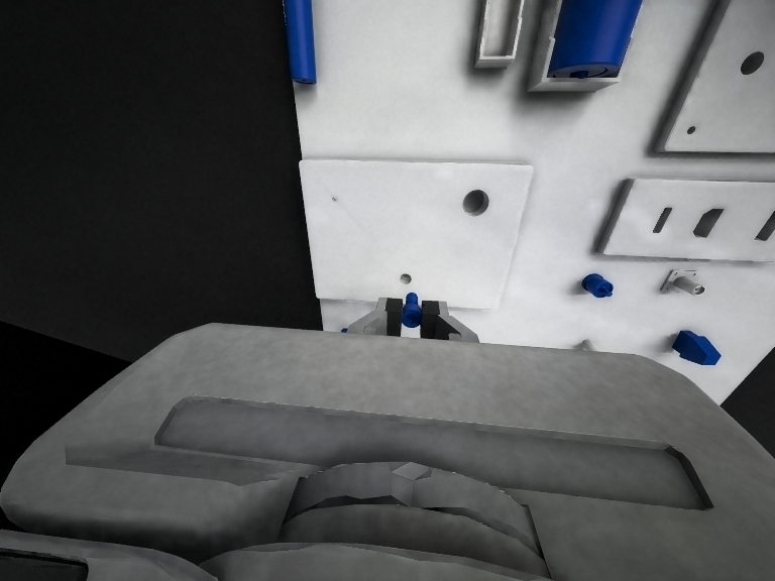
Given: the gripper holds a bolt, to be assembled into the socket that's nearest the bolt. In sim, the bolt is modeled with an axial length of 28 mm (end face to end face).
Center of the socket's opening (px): (405, 279)
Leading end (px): (411, 297)
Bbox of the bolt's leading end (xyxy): [406, 292, 418, 303]
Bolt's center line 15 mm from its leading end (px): (411, 308)
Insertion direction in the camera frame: [0.10, -0.46, 0.88]
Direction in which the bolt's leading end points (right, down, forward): [0.10, -0.41, 0.91]
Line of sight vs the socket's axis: 25°
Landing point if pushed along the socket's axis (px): (412, 279)
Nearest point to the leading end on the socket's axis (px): (403, 297)
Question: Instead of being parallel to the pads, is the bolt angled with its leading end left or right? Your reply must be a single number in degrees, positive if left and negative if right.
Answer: 0
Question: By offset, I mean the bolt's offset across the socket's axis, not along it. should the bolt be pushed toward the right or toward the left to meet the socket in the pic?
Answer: toward the left
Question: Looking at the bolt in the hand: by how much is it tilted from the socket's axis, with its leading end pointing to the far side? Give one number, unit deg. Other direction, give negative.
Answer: 3
